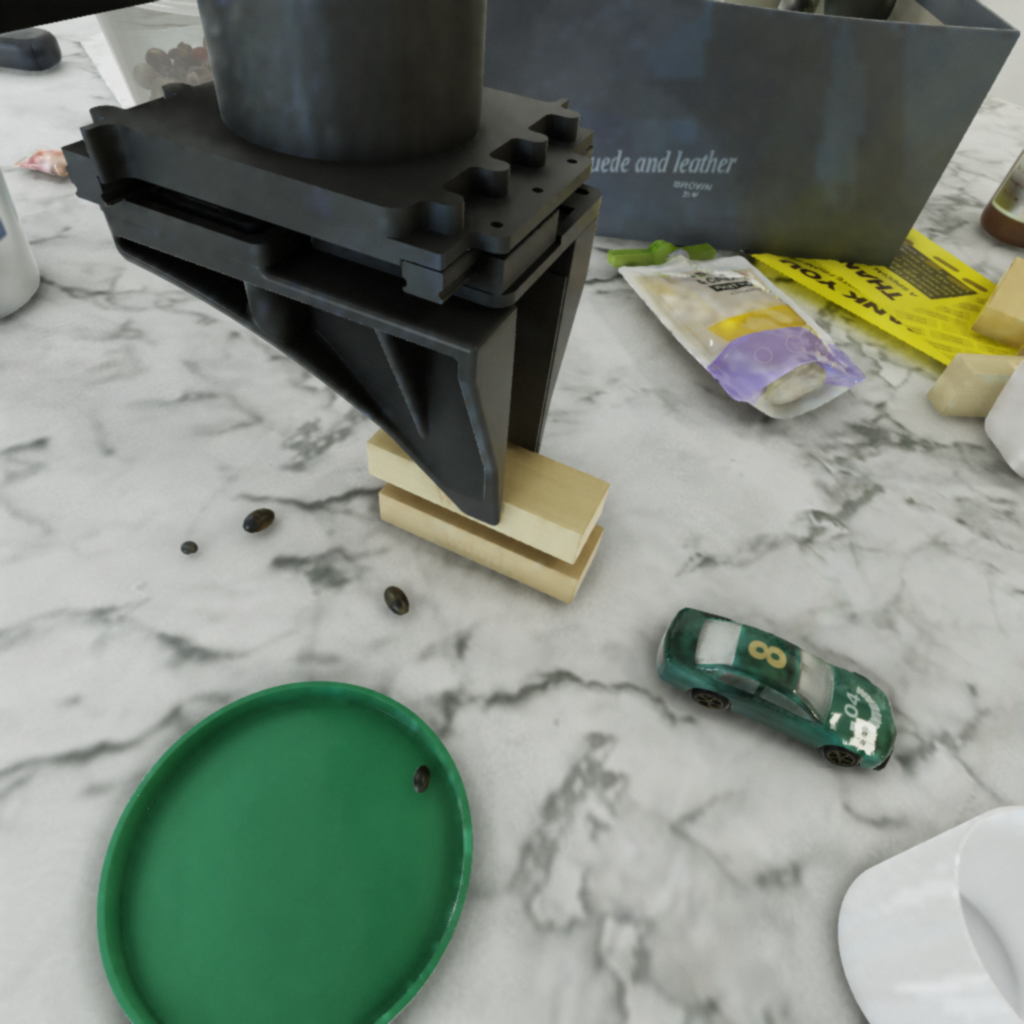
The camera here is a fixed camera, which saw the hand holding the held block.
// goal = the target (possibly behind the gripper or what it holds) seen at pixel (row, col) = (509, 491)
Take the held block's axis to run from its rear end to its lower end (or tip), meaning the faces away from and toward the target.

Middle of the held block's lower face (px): [484, 493]
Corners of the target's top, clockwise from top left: [415, 446], [606, 527], [578, 582], [376, 492]
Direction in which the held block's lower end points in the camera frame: [-0.11, 0.65, 0.75]
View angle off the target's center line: 40 degrees
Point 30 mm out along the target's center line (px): [498, 447]
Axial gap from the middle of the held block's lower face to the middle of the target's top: 8.2 mm
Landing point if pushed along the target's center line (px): [483, 509]
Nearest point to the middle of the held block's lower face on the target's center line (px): [493, 494]

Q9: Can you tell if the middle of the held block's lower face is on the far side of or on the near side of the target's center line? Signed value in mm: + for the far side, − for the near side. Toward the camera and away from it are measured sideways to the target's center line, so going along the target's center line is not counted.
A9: -0.2

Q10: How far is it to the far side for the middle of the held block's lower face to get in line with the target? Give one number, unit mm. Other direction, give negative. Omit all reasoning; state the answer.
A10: +0.2

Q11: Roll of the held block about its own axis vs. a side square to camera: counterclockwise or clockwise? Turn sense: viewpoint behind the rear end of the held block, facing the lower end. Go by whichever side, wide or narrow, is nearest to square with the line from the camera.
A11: Clockwise

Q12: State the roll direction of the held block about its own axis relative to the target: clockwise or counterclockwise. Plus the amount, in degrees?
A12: Clockwise, 1 degree

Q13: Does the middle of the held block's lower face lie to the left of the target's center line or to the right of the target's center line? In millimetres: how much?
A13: Left, 2.7 mm

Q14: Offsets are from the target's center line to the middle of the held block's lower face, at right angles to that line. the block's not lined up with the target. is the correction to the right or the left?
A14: to the right

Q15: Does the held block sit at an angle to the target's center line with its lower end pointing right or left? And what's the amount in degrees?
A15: 0 degrees

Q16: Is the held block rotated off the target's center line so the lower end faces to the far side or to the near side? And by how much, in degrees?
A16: Near side, 1 degree
